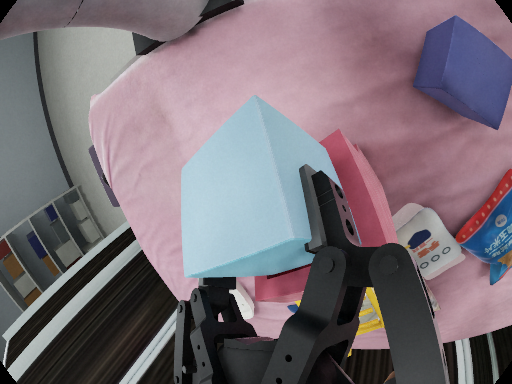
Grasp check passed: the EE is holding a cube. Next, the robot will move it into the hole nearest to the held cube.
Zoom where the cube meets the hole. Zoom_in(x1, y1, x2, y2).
zoom_in(190, 40, 460, 310)
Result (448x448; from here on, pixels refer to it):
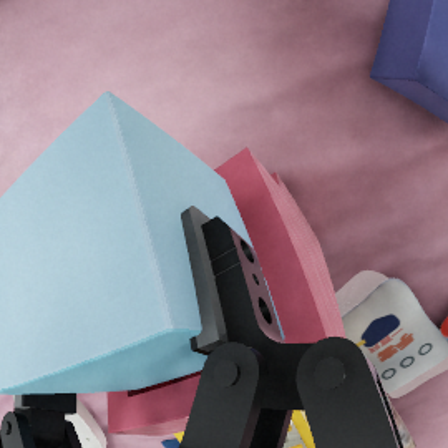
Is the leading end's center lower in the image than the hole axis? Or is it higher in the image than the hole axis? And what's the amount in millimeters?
higher, 3.4 mm
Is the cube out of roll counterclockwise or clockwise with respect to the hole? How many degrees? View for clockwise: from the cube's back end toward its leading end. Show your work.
Across its leading end, its midline runs from (162, 219) to (202, 370)
Matched to the hole, that would run from (161, 220) to (204, 369)
So it's rolled about 1° clockwise
So: clockwise, 1 deg
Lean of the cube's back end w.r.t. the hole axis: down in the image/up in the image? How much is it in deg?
down, 7 deg
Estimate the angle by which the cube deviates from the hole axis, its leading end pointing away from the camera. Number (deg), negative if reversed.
8
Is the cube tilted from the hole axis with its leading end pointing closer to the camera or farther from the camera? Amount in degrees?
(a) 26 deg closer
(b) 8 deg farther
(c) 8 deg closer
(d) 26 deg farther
b
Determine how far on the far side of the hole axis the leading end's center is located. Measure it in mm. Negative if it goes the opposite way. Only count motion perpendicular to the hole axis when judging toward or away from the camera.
-4.4
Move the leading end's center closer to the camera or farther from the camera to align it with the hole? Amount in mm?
farther, 4.4 mm
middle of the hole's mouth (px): (181, 297)
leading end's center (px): (181, 288)
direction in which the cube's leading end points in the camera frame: [0.70, 0.23, 0.67]
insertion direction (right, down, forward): [0.73, 0.39, 0.56]
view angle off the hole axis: 42 deg
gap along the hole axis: 7.4 mm
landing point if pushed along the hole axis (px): (192, 294)
